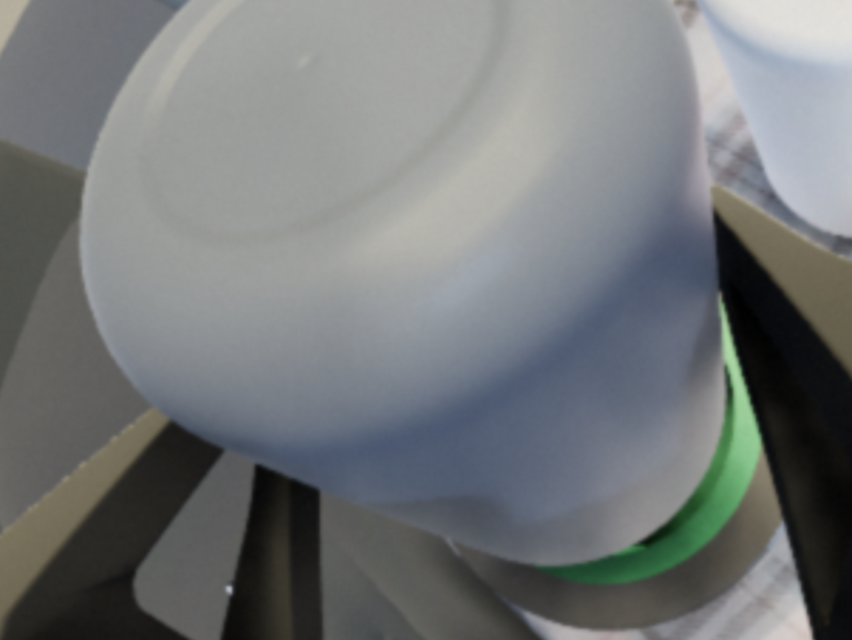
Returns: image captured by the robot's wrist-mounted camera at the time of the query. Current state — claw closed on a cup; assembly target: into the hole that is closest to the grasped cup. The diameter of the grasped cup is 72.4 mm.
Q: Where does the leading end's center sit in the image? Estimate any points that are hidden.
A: (554,395)

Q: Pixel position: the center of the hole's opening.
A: (595,414)

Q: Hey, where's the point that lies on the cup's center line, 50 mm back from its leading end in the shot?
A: (481,297)

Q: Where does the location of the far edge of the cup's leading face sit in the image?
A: (411,353)

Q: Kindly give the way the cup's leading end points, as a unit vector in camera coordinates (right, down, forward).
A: [0.25, 0.37, 0.90]

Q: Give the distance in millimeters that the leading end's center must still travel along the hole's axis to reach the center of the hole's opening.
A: 40 mm

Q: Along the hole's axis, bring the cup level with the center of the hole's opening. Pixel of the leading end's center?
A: (618,412)

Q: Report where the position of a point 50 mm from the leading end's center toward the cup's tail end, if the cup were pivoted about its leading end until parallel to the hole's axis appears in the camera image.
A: (416,357)

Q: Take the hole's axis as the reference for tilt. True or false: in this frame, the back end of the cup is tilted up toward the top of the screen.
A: True

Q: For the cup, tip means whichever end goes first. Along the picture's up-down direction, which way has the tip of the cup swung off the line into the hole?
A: Downward

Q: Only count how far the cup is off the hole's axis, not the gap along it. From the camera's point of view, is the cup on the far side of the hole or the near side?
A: The near side

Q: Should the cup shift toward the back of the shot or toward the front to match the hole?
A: Toward the back

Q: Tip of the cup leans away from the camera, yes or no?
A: Yes

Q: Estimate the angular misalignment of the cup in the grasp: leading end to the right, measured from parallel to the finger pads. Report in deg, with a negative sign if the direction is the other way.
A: 1.0
